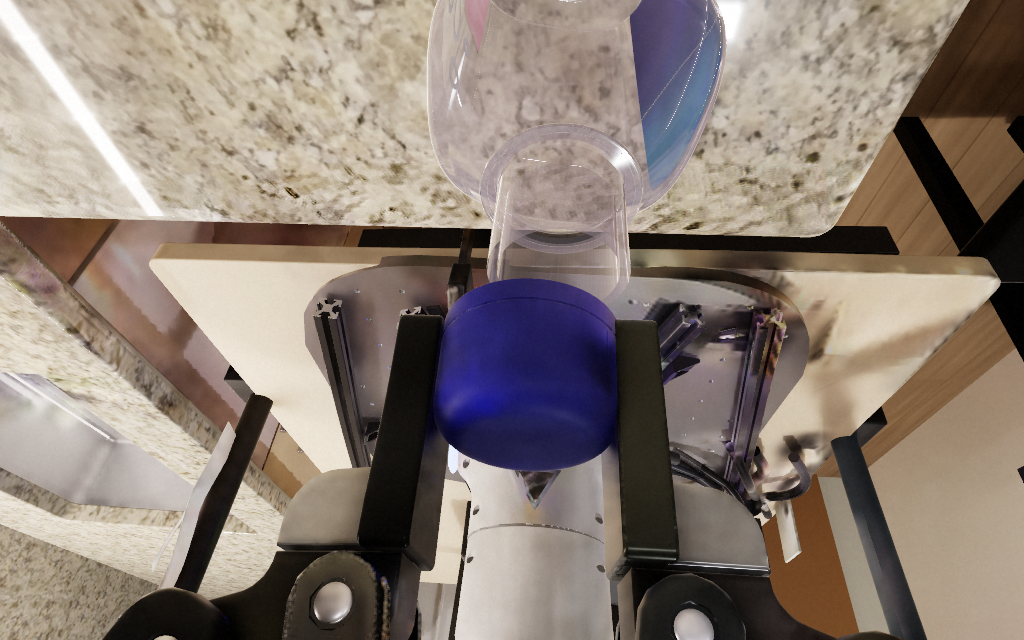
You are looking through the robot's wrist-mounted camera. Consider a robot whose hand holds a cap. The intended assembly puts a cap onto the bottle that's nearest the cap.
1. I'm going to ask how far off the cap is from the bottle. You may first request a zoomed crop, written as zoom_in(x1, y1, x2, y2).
zoom_in(380, 160, 740, 520)
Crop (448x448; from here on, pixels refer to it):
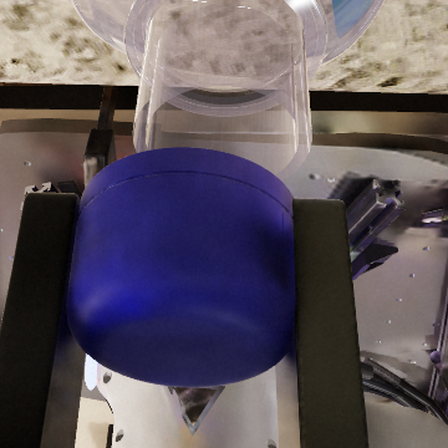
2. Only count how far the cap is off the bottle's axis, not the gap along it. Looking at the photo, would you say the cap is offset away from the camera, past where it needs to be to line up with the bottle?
Yes
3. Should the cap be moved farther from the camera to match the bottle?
No
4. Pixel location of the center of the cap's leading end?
(188, 217)
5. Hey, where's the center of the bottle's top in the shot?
(221, 142)
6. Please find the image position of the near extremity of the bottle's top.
(226, 75)
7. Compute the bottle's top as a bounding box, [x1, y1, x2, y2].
[133, 75, 313, 195]
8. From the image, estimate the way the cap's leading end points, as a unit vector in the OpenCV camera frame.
[0.07, -0.80, 0.60]
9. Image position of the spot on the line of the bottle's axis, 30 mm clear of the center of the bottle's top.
(214, 336)
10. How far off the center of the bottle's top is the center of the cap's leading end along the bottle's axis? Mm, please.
9 mm
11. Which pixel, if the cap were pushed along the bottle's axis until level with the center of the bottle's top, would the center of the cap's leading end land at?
(191, 168)
